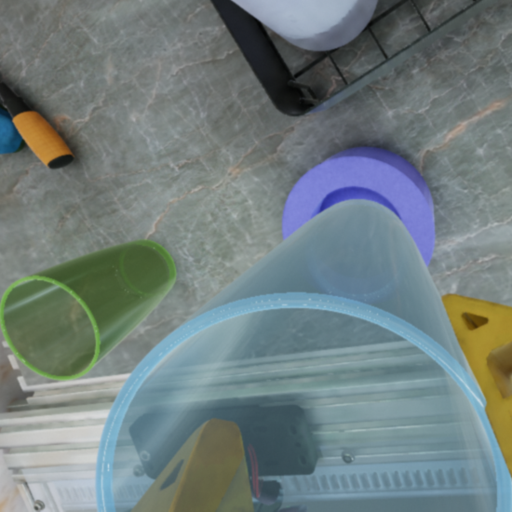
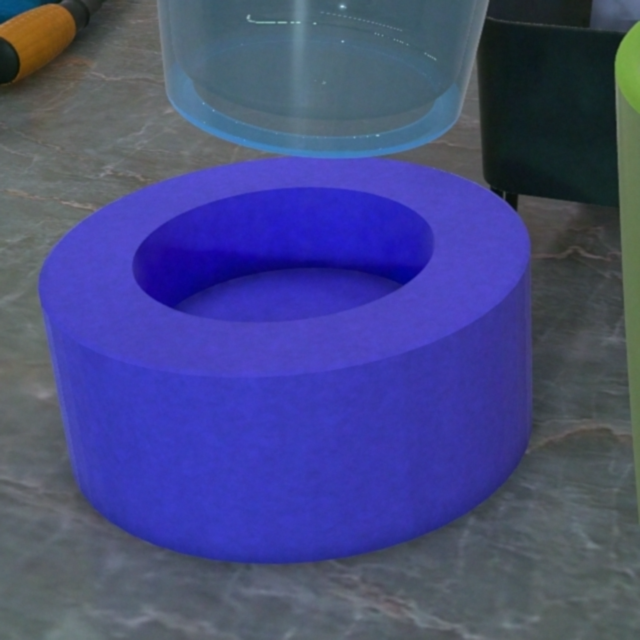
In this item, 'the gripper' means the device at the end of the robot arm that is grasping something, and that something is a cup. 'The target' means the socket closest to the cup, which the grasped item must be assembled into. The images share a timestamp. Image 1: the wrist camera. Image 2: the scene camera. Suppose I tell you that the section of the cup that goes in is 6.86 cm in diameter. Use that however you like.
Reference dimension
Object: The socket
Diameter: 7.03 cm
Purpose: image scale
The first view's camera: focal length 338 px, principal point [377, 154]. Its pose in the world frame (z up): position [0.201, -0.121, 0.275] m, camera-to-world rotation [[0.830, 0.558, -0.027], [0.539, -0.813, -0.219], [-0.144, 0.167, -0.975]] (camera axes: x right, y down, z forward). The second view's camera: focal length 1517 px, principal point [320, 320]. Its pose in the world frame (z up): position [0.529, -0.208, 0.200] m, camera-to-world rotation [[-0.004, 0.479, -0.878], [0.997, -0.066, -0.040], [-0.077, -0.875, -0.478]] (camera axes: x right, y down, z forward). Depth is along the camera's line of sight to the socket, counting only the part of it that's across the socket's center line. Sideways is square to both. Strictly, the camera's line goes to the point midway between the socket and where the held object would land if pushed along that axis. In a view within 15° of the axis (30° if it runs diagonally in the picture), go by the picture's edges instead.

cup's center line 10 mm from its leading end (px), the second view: [317, 54]

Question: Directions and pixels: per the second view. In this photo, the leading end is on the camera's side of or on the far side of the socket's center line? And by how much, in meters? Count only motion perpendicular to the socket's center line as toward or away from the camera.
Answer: 0.0058 m to the camera's side
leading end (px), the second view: [313, 97]
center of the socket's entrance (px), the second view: [283, 248]
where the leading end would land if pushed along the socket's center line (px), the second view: [326, 256]
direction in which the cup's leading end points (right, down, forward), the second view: [-0.07, 0.85, 0.52]

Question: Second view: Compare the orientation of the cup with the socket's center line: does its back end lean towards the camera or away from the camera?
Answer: towards

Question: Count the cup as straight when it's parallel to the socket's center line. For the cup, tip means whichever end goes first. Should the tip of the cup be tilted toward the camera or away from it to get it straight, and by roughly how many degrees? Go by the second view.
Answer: Toward the camera, 3°
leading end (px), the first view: [358, 250]
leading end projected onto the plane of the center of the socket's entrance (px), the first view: [369, 226]
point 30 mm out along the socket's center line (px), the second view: [271, 127]
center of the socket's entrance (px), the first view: [355, 233]

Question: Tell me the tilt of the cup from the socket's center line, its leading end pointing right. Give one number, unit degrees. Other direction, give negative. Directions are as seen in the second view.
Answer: -9

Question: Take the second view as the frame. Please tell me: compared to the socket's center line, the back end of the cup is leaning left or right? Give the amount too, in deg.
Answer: 9 degrees right

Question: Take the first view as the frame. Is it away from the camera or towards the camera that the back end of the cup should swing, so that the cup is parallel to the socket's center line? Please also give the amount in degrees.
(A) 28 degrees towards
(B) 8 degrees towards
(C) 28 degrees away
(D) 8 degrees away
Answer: D

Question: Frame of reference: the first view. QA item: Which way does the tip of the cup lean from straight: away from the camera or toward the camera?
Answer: The tip leans 8° away from the camera.

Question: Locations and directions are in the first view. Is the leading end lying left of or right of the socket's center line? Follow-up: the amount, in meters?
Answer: 0.0067 m right

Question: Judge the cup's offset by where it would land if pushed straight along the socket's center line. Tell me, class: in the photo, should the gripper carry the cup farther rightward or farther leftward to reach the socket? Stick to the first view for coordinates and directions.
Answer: It should carry it farther leftward.
